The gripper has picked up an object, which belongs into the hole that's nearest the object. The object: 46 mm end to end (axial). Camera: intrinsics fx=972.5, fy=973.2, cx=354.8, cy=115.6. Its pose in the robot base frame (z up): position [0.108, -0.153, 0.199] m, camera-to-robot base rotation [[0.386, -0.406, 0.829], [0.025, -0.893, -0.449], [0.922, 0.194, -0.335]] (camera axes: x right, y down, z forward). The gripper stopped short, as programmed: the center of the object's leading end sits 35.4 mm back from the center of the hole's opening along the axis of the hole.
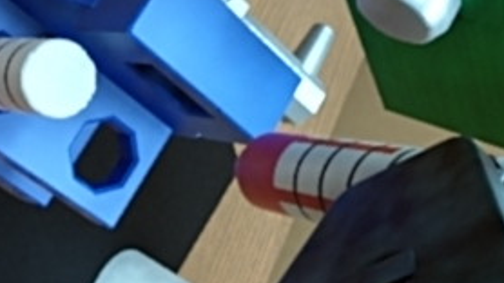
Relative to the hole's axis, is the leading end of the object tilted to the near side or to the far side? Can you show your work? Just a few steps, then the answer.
Leading end at (260, 169)
10 mm back along its center line: (302, 177)
If it were straight, that would be at (317, 179)
The difference has a component of 13.3 px to the near side
At about 6.95 px/mm, that's 13.3 / 6.95 = 1.9 mm
Its tail end leans asin(1.9 / 10) = 11° that way, so its leading end points to the far side
So: far side
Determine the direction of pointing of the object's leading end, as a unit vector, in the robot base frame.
[0.51, -0.36, -0.78]
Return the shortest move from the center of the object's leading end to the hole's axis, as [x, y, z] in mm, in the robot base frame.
[-1.2, -1.5, 0.0]
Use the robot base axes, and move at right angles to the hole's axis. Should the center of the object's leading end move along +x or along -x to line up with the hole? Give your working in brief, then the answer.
Move toward the bottom of the picture ≈ 1.9 mm, along [-0.53, -0.84, 0.05]
Move to the far side ≈ -0.2 mm, along [0.76, -0.46, 0.46]
x: 1.9 × -0.53 + -0.2 × 0.76 = -1.2 mm
So: -x
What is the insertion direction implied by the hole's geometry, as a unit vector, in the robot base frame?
[0.37, -0.28, -0.89]
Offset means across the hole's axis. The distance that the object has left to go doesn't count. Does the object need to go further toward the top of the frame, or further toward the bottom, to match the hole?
Further toward the bottom
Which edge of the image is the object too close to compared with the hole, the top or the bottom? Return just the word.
top
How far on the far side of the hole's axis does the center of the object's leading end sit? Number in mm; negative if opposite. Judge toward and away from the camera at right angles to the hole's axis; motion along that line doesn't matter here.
0.2
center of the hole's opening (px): (104, 155)
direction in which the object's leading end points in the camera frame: [-0.53, -0.04, 0.84]
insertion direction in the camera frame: [-0.68, -0.07, 0.73]
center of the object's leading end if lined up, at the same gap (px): (256, 185)
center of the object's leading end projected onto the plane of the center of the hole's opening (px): (108, 142)
